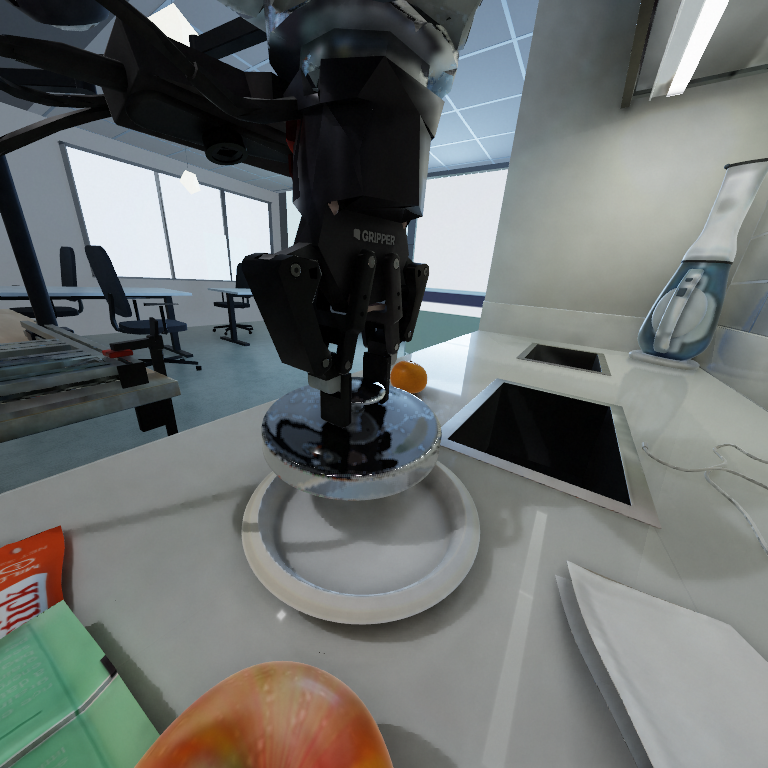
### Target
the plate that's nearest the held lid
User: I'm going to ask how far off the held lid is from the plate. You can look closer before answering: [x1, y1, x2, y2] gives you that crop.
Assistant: [210, 280, 660, 730]
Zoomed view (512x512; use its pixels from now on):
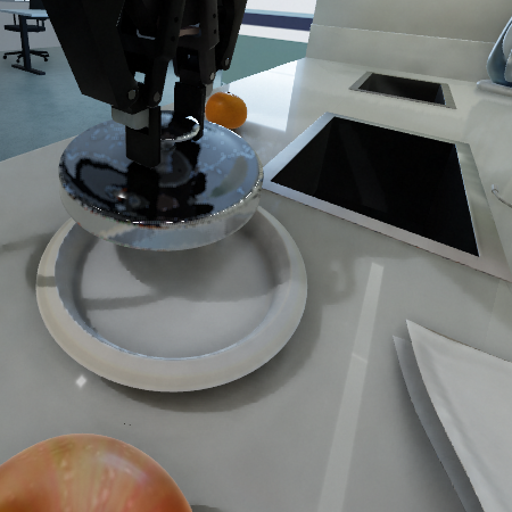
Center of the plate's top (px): (177, 245)
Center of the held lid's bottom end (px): (163, 176)
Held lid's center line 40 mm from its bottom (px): (166, 123)
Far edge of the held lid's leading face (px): (167, 131)
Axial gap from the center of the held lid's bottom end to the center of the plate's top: 26.2 mm
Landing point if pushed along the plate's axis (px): (162, 209)
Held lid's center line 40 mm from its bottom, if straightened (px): (165, 120)
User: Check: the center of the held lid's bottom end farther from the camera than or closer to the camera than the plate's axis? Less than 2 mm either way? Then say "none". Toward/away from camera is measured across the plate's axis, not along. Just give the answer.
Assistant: Farther
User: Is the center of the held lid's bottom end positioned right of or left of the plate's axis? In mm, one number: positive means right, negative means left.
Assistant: -11.0
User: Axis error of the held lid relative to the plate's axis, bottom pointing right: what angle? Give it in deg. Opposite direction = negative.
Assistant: -1
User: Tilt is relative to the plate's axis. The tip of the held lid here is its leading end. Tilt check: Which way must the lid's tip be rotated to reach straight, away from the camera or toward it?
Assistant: The tip must be rotated 5° toward the camera.
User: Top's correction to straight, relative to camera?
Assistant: 5° away from the camera.
